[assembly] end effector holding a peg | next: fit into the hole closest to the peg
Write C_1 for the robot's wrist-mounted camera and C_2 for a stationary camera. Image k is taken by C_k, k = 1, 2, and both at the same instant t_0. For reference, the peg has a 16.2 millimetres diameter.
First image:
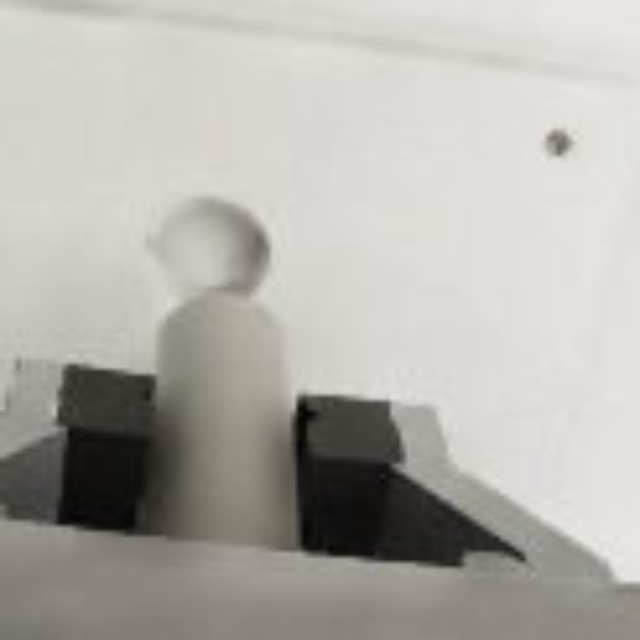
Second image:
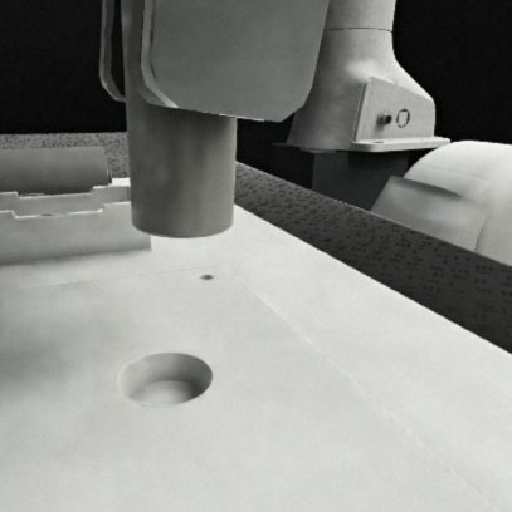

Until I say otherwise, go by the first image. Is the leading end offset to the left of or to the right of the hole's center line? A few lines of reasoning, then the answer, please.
Leading end at [221, 350], hole at [207, 256]
Gap along the axis ≈ 29.4 mm
Pushed straight in, it lands at [227, 235]
Its miss has a component of 18.7 px to the right
Scale that way ≈ 7.25 px/mm
Offset = 18.7 / 7.25 = 2.6 mm
Final answer: right
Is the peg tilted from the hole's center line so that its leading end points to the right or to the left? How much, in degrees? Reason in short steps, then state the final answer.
Leading end at [221, 350]
30 mm back along its center line: [217, 504]
If it were straight, that would be at [213, 508]
The difference has a component of 4.4 px to the right
At about 9.85 px/mm, that's 4.4 / 9.85 = 0.4 mm
Its back end leans asin(0.4 / 30) = 1° that way, so its leading end points to the left
Final answer: 1° left
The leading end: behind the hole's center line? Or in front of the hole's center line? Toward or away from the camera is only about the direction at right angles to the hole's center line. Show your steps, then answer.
The first image: leading end at [221, 350], hole at [207, 256]
The second image: leading end at [182, 224], hole at [165, 375]
Let g be the gap along the axis, d the offset away from the first image's camera, and s the offset to the right in the first image
s ≈ 2.6 mm
In the first image it looks 11.1 mm out along the axis: 0.48 g + 0.88 d - 0.01 s = 11.1
In the second image it looks 23.7 mm out along the axis: 0.83 g - 0.15 d - 0.53 s = 23.7
Solving: g = 29.6 mm, d = -3.5 mm
Final answer: in front
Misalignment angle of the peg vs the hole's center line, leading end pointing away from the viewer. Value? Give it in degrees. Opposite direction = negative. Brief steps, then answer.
If it were straight, the peg would be seen about 33° from end-on
It's seen about 32° from end-on
Its back end leans 33 - 32 = 1° toward the viewer, so its leading end points away from the viewer
Final answer: +1
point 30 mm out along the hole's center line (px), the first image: [198, 375]
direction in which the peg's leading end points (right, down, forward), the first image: [0.02, -0.48, 0.87]
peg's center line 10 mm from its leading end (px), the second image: [182, 161]
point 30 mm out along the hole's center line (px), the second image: [157, 219]
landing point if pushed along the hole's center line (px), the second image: [187, 378]
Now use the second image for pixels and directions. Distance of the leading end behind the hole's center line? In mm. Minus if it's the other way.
-1.4
